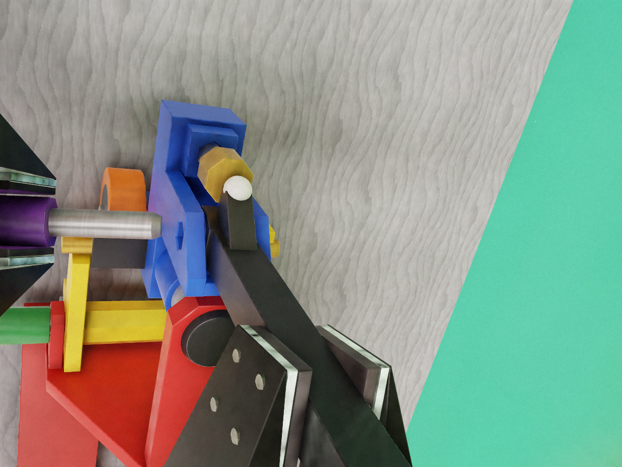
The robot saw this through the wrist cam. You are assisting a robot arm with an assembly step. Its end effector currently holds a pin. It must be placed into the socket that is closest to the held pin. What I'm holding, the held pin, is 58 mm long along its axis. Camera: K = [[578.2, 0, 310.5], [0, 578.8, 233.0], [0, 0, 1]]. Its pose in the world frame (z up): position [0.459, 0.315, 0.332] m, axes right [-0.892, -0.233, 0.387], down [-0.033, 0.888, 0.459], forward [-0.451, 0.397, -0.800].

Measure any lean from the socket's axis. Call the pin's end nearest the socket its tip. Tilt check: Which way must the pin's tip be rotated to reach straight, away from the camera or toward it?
The tip must be rotated 15.8° away from the camera.

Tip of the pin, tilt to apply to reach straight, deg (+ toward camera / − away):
-15.8°

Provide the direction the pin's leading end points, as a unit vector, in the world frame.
[-0.96, -0.13, 0.26]

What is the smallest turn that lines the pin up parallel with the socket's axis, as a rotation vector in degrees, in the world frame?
[0, -14, -8]

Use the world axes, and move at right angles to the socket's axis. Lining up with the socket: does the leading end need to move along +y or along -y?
+y

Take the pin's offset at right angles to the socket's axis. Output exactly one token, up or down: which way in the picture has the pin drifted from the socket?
up

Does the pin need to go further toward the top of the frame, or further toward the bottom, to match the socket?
Further toward the bottom

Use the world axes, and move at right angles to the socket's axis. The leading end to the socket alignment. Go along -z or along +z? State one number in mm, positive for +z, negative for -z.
-1

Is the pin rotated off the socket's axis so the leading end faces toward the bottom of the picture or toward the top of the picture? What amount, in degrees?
up, 0.8°

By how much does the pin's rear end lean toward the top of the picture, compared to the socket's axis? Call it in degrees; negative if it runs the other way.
-0.8
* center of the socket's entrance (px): [179, 235]
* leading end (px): [161, 226]
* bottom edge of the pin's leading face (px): [161, 238]
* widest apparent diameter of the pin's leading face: 25 px
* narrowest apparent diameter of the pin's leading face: 2 px
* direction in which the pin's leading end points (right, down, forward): [0.99, 0.03, 0.17]
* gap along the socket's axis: 6 mm
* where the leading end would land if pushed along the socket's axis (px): [182, 227]
